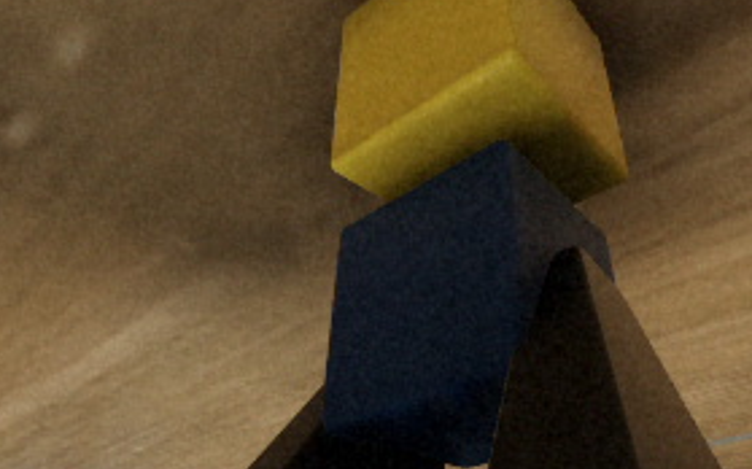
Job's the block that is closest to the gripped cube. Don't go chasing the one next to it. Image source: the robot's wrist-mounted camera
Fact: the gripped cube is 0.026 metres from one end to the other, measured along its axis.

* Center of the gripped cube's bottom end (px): (477, 231)
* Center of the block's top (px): (486, 176)
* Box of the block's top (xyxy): [324, 51, 633, 254]
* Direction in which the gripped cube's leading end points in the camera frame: [-0.06, -0.84, 0.53]
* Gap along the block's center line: 4.4 mm
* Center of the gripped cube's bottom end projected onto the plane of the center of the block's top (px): (475, 203)
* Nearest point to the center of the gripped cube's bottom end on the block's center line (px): (488, 206)
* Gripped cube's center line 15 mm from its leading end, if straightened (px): (483, 340)

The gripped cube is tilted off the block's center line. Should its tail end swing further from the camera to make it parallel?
Yes

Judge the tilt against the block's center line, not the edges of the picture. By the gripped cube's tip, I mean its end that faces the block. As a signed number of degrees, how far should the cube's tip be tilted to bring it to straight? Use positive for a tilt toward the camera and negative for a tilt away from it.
+3.4°

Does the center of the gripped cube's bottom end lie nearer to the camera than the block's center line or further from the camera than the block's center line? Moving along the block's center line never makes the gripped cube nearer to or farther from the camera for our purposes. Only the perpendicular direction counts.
Further

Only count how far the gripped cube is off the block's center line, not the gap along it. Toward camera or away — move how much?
5.5 mm toward the camera.
